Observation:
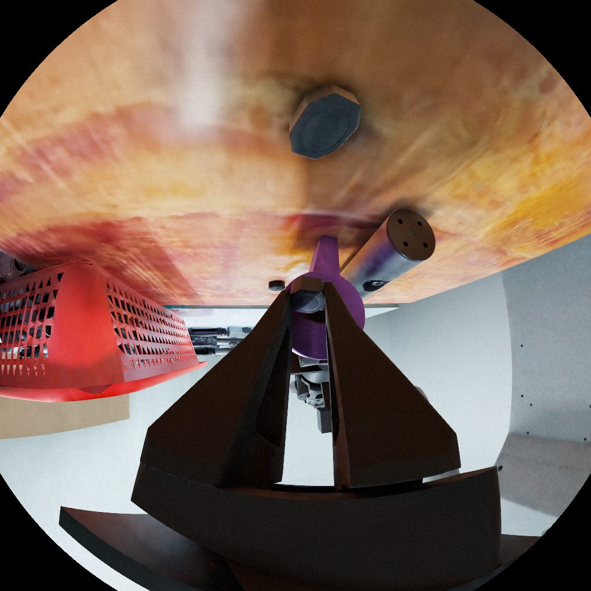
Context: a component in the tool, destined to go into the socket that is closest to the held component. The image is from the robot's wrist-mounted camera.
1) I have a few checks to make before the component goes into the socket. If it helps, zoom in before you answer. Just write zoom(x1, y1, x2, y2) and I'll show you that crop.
zoom(230, 240, 350, 360)
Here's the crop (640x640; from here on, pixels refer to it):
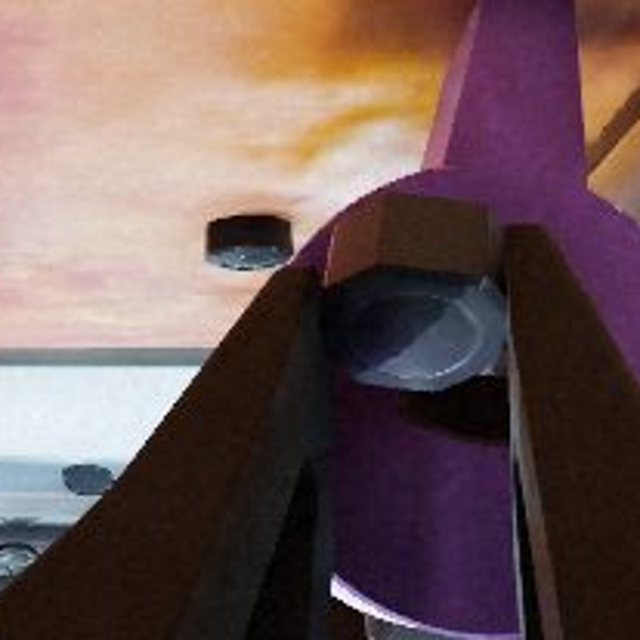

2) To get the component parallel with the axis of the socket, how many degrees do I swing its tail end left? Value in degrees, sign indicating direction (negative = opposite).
-1

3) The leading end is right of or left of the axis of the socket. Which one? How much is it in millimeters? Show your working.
Leading end at (398,355), socket at (497,394)
Gap along the axis ≈ 3.9 mm
Pushed straight in, it lands at (392,362)
Its miss has a component of 103.9 px left
Scale that way ≈ 11.08 px/mm
Offset = 103.9 / 11.08 = 9.4 mm
So: 9.4 mm left

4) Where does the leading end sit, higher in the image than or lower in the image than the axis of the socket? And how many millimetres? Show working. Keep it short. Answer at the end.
Leading end at (398,355), socket at (497,394)
Gap along the axis ≈ 3.9 mm
Pushed straight in, it lands at (392,362)
Its miss has a component of 30.5 px up in the image
Scale that way ≈ 11.06 px/mm
Offset = 30.5 / 11.06 = 2.8 mm
So: 2.8 mm higher

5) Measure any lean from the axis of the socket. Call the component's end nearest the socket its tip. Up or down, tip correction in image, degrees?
Up 12°

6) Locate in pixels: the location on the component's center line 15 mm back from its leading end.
(422,279)

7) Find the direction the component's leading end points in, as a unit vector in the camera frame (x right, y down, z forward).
[-0.08, 0.42, 0.90]

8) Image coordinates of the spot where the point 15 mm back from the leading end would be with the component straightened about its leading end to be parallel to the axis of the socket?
(426,320)
